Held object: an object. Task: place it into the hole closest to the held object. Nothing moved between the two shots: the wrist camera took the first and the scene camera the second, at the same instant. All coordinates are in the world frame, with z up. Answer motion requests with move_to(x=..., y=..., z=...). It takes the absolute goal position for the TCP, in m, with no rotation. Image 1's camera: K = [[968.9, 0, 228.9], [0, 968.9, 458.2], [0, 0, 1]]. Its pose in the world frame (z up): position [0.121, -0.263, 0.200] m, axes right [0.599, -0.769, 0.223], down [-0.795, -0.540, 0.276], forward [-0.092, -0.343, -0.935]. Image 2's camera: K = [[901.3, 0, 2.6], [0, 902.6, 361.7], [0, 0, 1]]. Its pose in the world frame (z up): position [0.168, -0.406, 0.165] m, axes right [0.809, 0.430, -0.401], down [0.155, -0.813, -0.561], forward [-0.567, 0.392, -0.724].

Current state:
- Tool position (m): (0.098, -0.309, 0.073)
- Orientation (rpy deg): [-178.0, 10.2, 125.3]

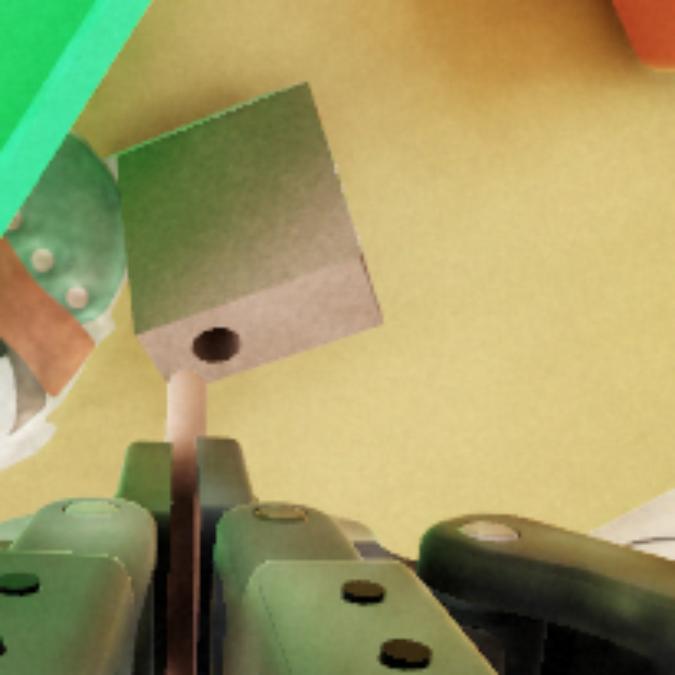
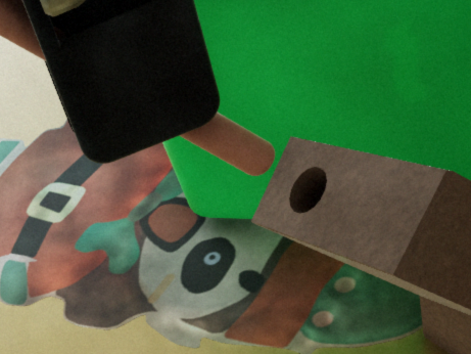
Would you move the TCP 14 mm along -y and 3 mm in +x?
move_to(x=0.101, y=-0.323, z=0.073)
